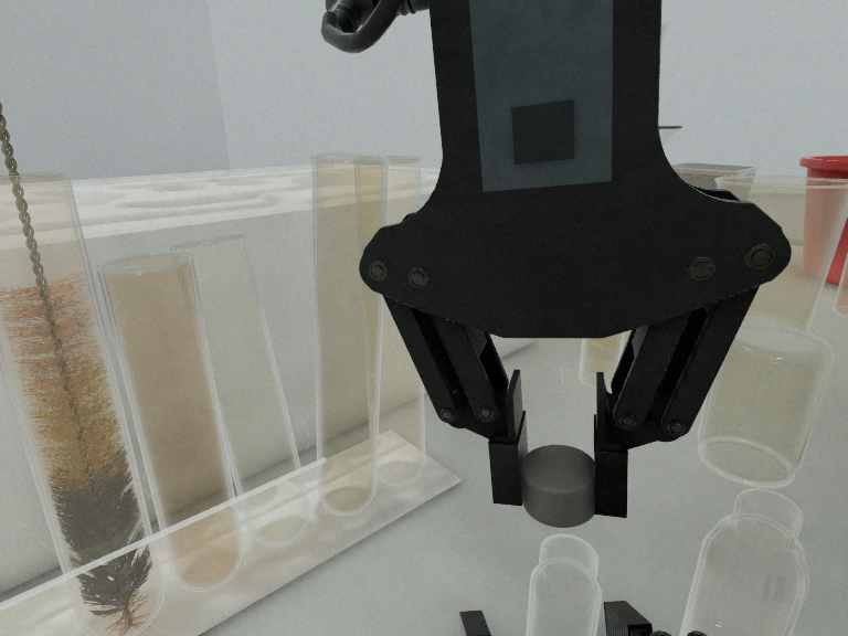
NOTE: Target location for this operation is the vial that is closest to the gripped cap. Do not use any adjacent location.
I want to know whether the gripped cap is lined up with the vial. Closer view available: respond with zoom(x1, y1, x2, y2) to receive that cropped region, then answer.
zoom(440, 420, 630, 610)
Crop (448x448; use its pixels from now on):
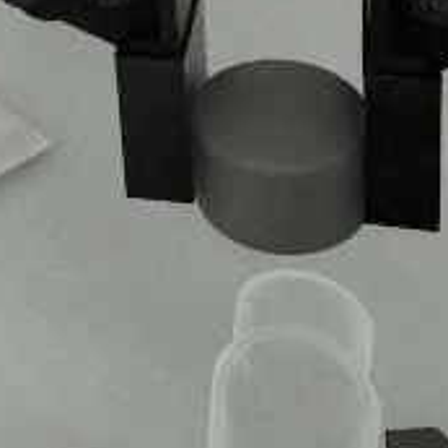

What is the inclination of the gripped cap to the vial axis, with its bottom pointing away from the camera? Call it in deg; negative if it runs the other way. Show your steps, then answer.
Bottom at (281, 194)
10 mm back along its center line: (279, 124)
If it were straight, that would be at (288, 123)
The difference has a component of 2.6 px toward the camera
At about 5.3 px/mm, that's 2.6 / 5.3 = 0.5 mm
Its upper end leans asin(0.5 / 10) = 3° that way, so its bottom points away from the camera
Final answer: 3

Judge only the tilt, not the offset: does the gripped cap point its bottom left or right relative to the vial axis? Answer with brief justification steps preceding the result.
Bottom at (281, 194)
10 mm back along its center line: (279, 124)
If it were straight, that would be at (288, 123)
The difference has a component of 8.6 px left
At about 9.06 px/mm, that's 8.6 / 9.06 = 0.9 mm
Its upper end leans asin(0.9 / 10) = 5° that way, so its bottom points right
Final answer: right
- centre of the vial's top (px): (304, 309)
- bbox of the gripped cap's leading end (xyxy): [194, 137, 372, 258]
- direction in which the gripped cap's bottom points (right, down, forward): [0.12, 0.92, 0.36]
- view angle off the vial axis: 47°
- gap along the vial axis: 15.7 mm
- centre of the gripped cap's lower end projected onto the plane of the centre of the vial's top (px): (271, 298)
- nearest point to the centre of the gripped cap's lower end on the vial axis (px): (315, 204)
